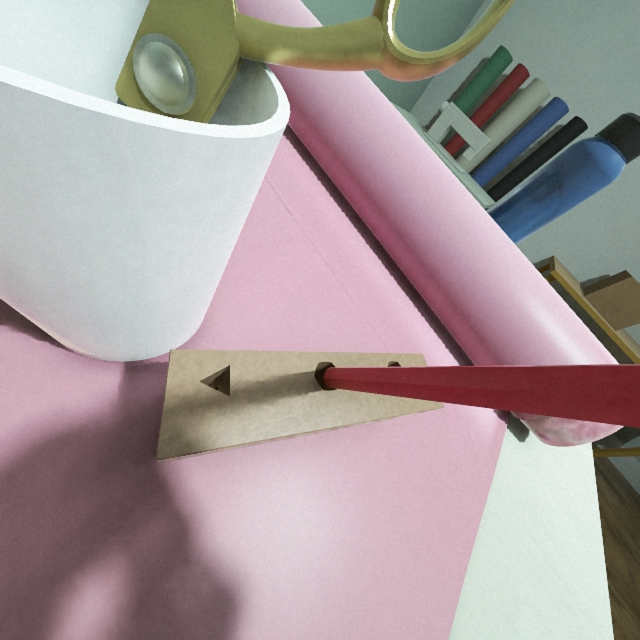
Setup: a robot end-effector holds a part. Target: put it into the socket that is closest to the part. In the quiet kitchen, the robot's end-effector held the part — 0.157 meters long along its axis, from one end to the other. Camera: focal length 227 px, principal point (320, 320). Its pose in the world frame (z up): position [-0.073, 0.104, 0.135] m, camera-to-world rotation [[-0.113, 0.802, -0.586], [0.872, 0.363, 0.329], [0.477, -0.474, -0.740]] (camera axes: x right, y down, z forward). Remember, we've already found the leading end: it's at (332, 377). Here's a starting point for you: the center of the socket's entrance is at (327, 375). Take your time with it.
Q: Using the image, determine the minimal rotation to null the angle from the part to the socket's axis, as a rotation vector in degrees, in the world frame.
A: [5, -17, 0]
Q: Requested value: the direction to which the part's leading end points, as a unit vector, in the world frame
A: [-0.29, -0.09, -0.95]
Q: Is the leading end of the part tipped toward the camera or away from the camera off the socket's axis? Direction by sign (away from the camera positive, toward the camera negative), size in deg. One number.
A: 7
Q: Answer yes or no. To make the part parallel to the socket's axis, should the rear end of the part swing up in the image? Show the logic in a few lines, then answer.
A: Leading end at (332, 377)
50 mm back along its center line: (459, 384)
If it were straight, that would be at (441, 316)
The difference has a component of 66.5 px down in the image
At about 4.76 px/mm, that's 66.5 / 4.76 = 14.0 mm
Its rear end leans asin(14.0 / 50) = 16° that way, so its leading end points up in the image
So: yes
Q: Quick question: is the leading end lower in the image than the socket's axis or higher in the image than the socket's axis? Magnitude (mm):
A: lower, 1.5 mm
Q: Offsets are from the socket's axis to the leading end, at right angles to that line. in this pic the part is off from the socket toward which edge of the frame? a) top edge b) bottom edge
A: b
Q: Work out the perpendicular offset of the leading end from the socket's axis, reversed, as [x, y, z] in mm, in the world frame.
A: [-1.5, -0.6, 0.0]
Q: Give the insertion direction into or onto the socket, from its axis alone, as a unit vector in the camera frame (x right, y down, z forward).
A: [-0.48, 0.47, 0.74]
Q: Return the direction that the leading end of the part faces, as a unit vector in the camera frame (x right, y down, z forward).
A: [-0.50, 0.18, 0.85]
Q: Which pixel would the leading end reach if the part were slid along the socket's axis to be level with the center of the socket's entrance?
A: (328, 379)
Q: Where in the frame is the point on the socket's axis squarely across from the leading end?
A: (331, 373)
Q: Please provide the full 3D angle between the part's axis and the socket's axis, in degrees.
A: 18°
